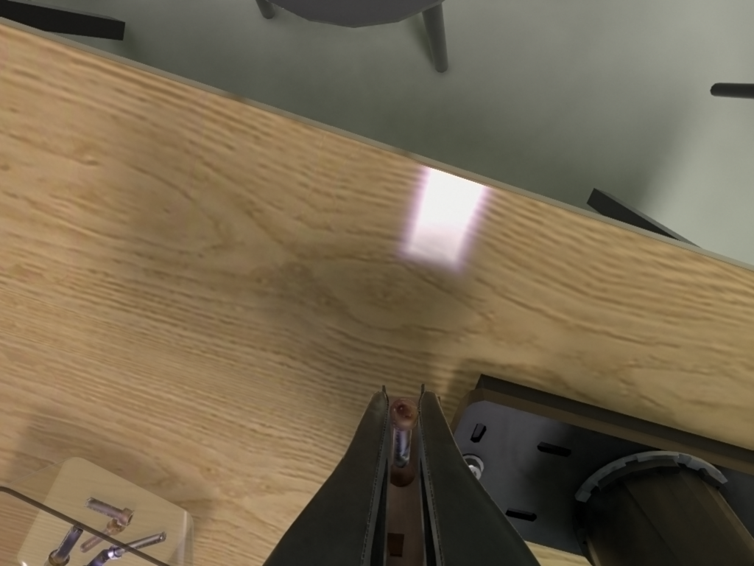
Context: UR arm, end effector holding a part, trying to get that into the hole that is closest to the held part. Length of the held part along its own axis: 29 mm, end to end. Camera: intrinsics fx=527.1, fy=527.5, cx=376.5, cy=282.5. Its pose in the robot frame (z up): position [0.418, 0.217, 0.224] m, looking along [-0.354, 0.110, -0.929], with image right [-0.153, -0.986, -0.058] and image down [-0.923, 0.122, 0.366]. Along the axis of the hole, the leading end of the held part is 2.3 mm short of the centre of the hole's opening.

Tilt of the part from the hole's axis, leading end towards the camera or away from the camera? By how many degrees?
Away, 2°
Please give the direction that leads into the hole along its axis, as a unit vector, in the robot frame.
[-0.95, 0.00, -0.31]
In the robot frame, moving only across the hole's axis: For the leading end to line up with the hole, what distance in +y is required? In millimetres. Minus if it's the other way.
0.2
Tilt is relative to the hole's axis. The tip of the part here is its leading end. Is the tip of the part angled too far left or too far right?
Too far left
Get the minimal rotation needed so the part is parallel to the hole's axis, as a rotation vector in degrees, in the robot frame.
[-3, 1, 9]
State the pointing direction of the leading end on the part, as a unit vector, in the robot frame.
[-0.93, 0.16, -0.32]
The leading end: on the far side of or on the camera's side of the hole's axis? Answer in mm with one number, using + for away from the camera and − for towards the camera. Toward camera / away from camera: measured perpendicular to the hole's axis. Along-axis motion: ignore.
3.0
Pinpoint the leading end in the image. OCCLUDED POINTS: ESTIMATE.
(400, 461)
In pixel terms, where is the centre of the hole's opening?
(401, 473)
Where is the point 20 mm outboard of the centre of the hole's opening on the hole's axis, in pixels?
(392, 439)
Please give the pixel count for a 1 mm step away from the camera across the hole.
2.7
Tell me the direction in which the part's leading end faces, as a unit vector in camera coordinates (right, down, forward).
[0.00, 0.76, 0.64]
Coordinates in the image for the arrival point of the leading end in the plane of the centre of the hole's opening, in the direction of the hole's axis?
(401, 465)
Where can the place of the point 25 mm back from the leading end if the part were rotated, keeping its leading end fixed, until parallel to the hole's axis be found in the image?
(389, 416)
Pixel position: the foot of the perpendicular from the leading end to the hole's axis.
(400, 470)
